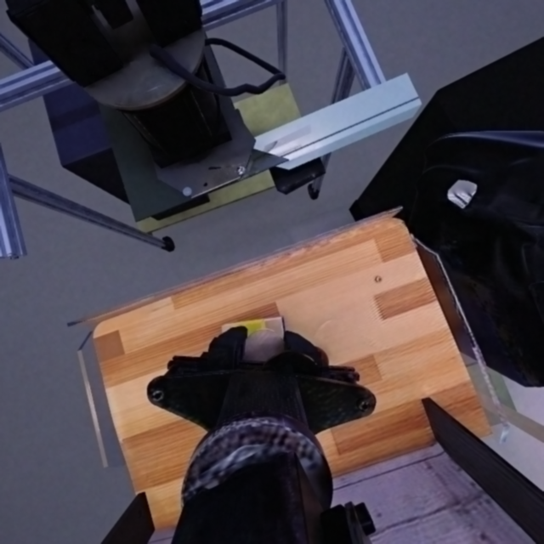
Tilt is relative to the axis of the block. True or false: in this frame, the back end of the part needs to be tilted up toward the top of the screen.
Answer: False
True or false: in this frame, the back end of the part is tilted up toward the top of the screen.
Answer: True
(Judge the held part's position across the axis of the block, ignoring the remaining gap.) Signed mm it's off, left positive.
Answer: -16 mm
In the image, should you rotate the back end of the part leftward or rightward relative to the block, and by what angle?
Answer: Leftward, 6°
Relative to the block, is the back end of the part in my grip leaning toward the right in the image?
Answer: Yes
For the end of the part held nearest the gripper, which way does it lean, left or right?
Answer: right
